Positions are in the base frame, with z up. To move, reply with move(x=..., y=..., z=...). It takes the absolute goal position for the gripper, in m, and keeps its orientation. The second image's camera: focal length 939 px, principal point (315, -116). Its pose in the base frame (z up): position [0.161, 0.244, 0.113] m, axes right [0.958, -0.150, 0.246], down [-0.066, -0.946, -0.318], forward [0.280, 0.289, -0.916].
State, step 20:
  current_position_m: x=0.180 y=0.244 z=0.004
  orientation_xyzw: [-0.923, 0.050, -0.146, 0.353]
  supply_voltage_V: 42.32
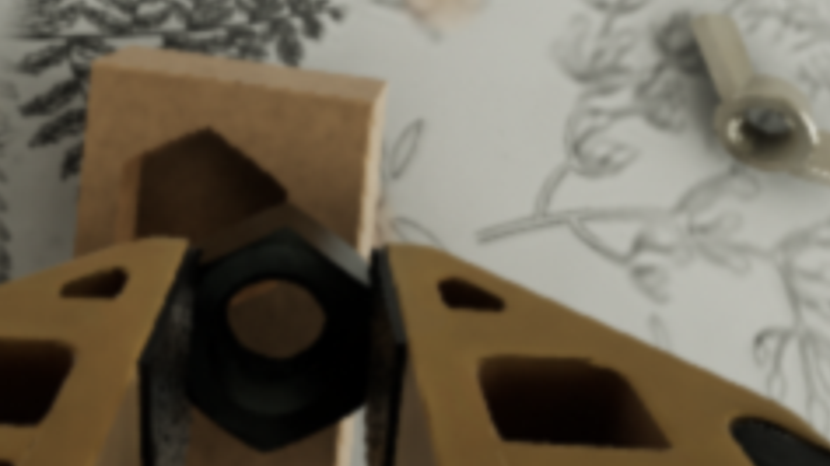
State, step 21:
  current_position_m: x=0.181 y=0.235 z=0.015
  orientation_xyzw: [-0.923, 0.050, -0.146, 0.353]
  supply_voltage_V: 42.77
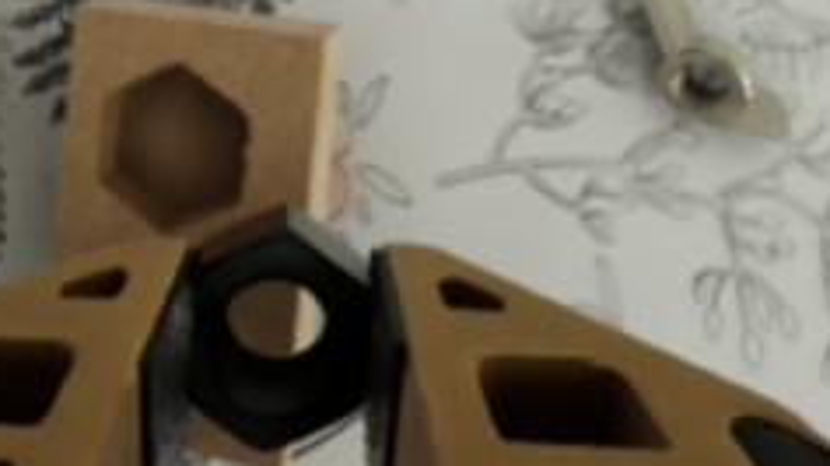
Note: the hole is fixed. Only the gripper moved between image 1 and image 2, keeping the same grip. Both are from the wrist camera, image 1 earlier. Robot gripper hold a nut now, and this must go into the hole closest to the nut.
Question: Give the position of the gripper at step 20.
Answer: x=0.180 y=0.244 z=0.004
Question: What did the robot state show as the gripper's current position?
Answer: x=0.181 y=0.235 z=0.015
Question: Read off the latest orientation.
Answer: [-0.923, 0.050, -0.146, 0.353]
